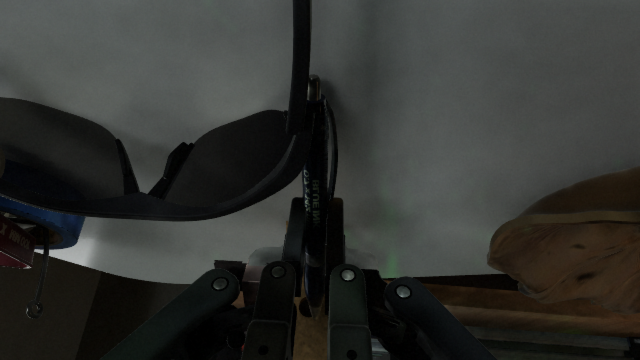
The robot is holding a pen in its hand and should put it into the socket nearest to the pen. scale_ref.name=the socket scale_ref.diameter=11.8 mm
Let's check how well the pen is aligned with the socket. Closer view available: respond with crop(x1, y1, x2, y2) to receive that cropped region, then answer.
crop(270, 260, 370, 360)
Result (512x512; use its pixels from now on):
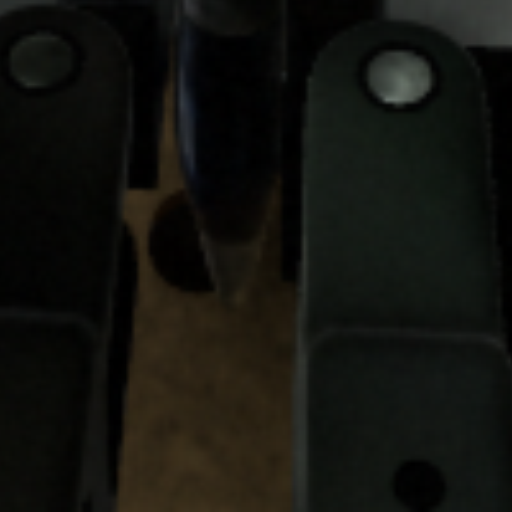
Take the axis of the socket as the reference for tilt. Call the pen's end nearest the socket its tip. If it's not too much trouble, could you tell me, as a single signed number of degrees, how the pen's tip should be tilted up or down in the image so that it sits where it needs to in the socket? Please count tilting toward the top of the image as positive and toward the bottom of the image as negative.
+24.9°
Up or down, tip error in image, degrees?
Down 24.9°
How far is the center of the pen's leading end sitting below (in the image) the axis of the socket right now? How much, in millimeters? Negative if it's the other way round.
7
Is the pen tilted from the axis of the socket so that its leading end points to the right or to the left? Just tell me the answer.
Right
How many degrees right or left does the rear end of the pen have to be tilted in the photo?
3.5° right.
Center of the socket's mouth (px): (198, 239)
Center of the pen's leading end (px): (233, 301)
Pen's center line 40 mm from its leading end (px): (231, 69)
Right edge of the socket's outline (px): (250, 240)
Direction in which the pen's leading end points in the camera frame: [0.00, 0.78, 0.62]
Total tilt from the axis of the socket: 25.1 deg
